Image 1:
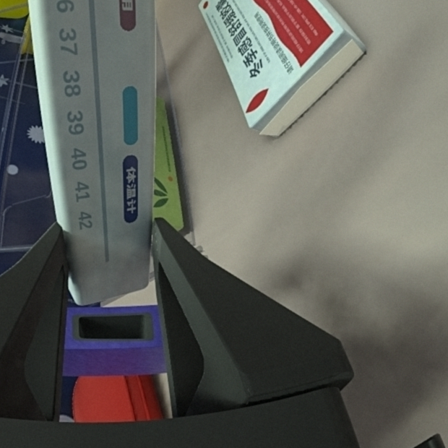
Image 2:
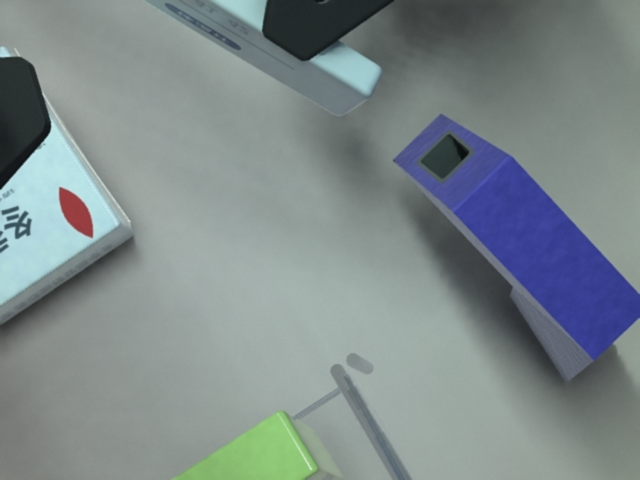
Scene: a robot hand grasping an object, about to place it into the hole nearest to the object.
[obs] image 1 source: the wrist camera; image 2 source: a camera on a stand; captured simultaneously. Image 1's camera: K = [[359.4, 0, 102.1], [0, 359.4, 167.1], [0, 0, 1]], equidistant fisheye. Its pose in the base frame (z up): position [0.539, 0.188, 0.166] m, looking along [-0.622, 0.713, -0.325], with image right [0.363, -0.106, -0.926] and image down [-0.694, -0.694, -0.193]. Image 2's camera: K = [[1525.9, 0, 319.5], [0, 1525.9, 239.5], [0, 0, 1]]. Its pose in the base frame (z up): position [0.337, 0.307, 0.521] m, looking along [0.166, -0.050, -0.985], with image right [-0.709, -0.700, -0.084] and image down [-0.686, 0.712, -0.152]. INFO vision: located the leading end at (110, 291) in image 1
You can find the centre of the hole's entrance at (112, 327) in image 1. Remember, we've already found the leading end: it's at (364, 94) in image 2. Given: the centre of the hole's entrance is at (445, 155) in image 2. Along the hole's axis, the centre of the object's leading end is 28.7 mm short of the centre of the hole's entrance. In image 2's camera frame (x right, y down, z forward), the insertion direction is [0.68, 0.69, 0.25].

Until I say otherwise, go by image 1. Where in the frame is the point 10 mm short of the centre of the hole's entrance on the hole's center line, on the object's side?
(111, 320)
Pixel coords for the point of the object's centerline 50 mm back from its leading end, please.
(104, 179)
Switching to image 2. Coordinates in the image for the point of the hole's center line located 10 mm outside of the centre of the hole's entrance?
(422, 130)
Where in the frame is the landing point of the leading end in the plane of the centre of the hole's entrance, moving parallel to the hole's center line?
(433, 167)
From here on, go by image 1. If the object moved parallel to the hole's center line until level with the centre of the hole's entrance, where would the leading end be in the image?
(112, 318)
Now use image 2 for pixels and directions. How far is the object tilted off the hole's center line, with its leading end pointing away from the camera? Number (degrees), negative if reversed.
1
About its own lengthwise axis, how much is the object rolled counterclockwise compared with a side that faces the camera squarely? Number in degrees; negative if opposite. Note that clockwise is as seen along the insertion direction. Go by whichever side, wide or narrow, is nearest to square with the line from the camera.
20
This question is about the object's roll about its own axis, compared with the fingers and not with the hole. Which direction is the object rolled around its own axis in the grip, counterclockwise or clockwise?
counterclockwise
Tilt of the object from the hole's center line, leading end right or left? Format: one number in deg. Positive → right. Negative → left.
15
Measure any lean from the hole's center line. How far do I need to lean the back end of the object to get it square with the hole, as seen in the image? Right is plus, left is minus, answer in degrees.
15°
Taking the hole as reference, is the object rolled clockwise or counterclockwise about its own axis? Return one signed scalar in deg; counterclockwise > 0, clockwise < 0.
21
